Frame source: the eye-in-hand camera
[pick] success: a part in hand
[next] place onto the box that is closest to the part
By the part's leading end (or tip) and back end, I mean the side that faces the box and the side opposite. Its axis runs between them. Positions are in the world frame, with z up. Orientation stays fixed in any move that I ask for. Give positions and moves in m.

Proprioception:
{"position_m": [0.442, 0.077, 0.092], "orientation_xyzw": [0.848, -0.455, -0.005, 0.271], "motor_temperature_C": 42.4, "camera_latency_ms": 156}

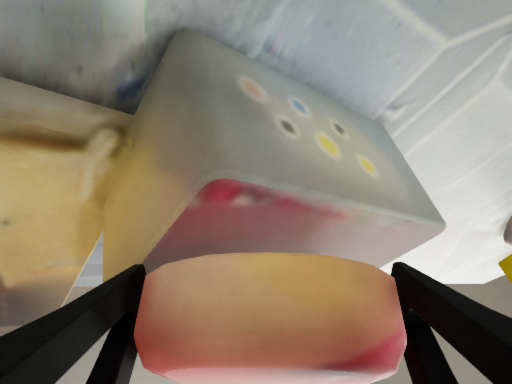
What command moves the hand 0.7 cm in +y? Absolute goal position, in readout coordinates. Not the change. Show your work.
Now at [0.442, 0.077, 0.092]
Move by [0.000, 0.007, 0.000]
x: 0.442 + 0.000 = 0.442
y: 0.077 + 0.007 = 0.084
z: 0.092 + 0.000 = 0.092
Answer: [0.442, 0.084, 0.092]
